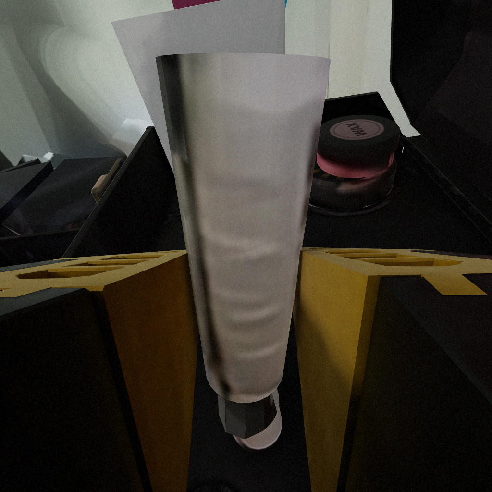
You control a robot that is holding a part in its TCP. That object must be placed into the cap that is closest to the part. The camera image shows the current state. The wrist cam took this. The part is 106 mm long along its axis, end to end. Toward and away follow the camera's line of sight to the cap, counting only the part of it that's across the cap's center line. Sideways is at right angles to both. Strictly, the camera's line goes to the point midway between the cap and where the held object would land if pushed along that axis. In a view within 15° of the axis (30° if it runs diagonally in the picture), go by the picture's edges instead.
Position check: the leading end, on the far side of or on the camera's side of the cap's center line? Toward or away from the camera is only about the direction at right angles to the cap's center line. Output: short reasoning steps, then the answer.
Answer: Leading end at x=244, y=414, cap at x=248, y=400
Gap along the axis ≈ 6.5 mm
Pushed straight in, it lands at x=246, y=420
Its miss has a component of 18.0 px towards the camera
Scale that way ≈ 2.79 px/mm
Offset = 18.0 / 2.79 = 6.5 mm
Answer: camera's side
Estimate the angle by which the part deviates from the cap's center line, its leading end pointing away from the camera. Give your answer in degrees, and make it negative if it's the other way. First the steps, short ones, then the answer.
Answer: If it were straight, the part would be seen about 22° from end-on
It's seen about 33° from end-on
Its top leans 33 - 22 = 11° away from the camera, so its leading end points towards the camera
Answer: -11
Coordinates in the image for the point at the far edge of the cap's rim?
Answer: x=239, y=378
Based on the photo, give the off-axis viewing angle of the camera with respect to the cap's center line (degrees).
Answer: 23
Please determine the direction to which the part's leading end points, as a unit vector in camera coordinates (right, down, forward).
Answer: [0.00, 0.88, 0.47]
